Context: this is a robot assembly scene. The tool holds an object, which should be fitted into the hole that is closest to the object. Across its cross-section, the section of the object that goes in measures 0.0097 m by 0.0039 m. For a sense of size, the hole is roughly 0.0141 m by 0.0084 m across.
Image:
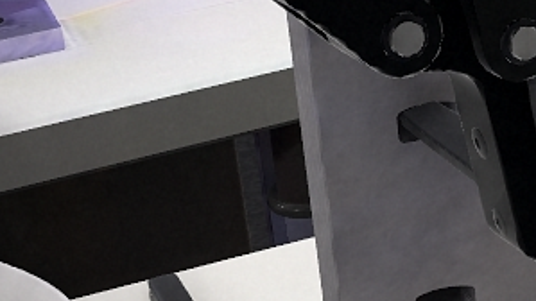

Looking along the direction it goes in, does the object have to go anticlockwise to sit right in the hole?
No

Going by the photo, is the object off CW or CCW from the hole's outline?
It's off 9° CCW.

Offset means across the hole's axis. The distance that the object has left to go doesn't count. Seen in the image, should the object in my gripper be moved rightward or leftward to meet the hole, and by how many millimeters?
Rightward, 3.2 mm

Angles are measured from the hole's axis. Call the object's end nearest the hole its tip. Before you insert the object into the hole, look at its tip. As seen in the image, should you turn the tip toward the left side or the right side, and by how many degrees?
The right side, 7 degrees

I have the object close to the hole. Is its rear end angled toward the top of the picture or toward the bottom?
Top

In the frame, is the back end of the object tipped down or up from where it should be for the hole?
up

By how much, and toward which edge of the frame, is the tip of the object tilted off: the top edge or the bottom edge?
6° toward the bottom edge

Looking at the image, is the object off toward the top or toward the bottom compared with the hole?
It's off toward the top of the image.

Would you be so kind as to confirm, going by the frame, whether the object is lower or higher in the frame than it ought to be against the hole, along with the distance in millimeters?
Higher, 3.2 mm
